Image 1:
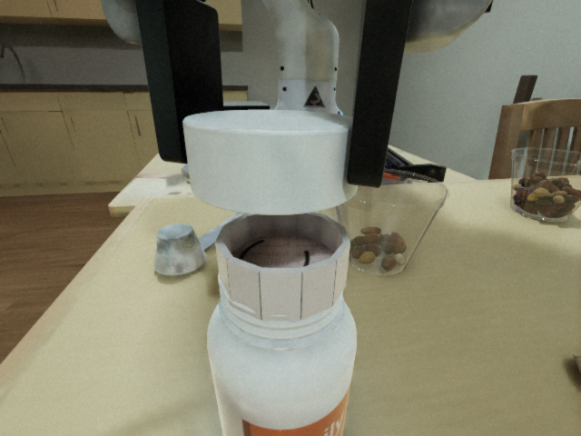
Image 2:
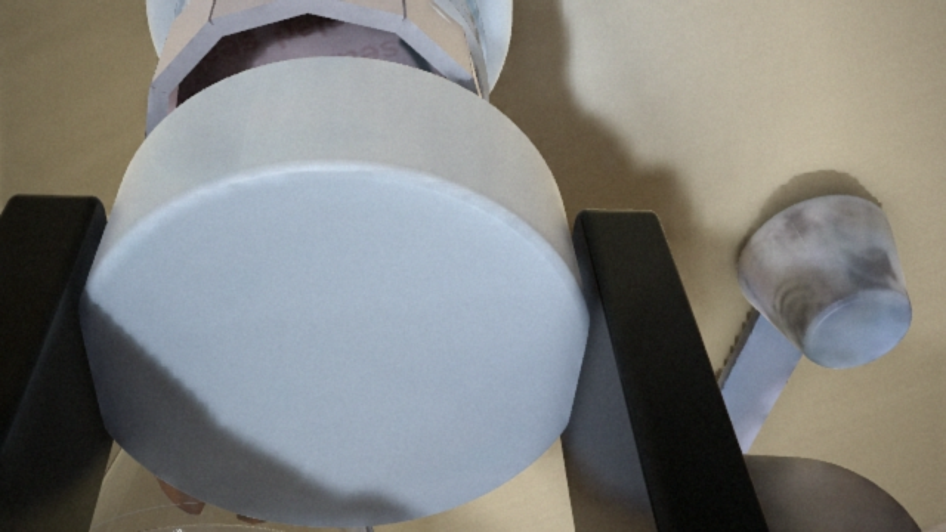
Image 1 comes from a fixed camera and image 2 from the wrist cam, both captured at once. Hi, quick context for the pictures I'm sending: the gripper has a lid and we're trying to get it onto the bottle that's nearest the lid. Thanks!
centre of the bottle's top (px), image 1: (283, 233)
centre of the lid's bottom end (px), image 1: (275, 181)
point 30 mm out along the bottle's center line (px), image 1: (282, 125)
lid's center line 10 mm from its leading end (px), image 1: (275, 144)
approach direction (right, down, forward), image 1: [-0.01, 0.90, 0.43]
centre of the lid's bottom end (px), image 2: (346, 257)
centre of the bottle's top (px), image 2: (321, 160)
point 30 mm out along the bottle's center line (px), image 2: (310, 352)
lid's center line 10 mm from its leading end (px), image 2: (343, 325)
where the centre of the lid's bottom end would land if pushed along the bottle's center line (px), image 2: (348, 173)
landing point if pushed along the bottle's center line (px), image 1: (276, 229)
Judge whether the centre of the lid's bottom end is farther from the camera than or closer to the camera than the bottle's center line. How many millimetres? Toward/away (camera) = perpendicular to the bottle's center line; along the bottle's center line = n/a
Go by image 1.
2.7 mm farther
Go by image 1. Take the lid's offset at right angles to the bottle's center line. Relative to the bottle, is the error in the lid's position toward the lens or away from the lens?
Away from the lens
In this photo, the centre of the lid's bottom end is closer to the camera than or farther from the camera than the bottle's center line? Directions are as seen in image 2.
farther
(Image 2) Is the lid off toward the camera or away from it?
away
